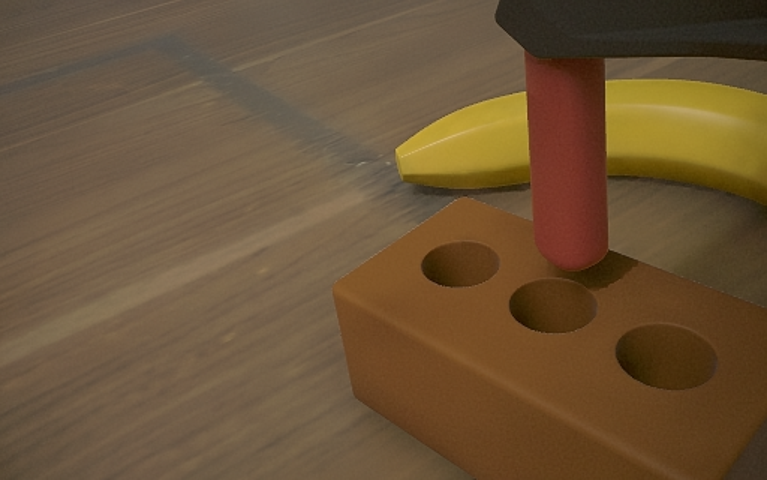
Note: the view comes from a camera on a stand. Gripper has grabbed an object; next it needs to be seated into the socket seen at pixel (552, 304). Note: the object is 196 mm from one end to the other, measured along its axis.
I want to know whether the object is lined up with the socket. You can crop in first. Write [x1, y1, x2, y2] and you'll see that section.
[320, 0, 710, 390]
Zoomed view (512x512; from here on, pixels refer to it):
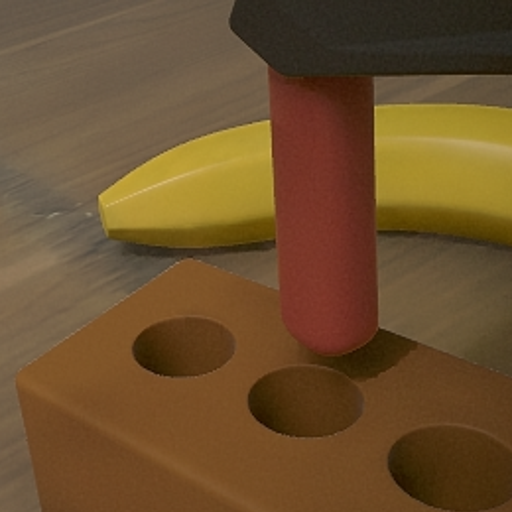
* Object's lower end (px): (329, 341)
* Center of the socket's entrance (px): (305, 399)
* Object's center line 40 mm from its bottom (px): (337, 138)
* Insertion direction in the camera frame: [0.12, 0.82, 0.56]
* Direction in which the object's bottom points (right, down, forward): [0.11, 0.81, 0.58]
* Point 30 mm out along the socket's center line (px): (307, 254)
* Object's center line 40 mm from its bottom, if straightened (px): (335, 136)
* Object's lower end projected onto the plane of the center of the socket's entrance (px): (328, 368)

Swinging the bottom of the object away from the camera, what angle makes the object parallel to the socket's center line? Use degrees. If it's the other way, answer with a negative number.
-0.9

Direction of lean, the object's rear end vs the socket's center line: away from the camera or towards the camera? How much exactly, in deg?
Towards, 0.9°

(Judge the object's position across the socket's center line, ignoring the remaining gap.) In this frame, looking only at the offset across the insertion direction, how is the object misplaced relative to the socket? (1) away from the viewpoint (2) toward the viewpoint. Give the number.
1

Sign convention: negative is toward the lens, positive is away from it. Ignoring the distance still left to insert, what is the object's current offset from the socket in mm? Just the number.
9.2
